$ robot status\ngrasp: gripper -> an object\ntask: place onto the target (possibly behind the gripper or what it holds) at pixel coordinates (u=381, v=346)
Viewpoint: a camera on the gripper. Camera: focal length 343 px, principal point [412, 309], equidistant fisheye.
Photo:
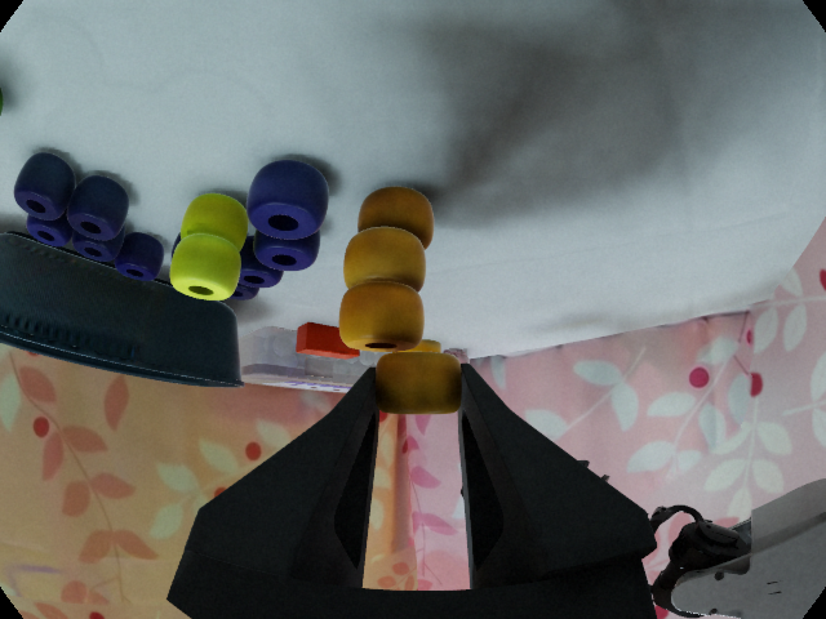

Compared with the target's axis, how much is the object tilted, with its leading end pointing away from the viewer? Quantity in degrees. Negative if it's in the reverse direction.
-3
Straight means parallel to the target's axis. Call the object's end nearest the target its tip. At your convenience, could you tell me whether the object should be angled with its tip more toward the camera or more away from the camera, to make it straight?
Away
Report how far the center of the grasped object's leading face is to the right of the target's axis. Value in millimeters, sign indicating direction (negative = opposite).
12.4
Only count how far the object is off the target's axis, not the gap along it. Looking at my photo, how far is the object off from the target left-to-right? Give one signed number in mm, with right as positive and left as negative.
+12.4 mm
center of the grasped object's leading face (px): [419, 355]
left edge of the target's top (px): [343, 345]
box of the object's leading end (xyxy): [379, 350, 458, 360]
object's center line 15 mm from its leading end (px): [418, 402]
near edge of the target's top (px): [378, 338]
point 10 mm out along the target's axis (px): [380, 376]
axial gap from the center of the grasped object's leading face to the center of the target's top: 3.2 mm
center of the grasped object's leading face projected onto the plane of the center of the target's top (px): [419, 346]
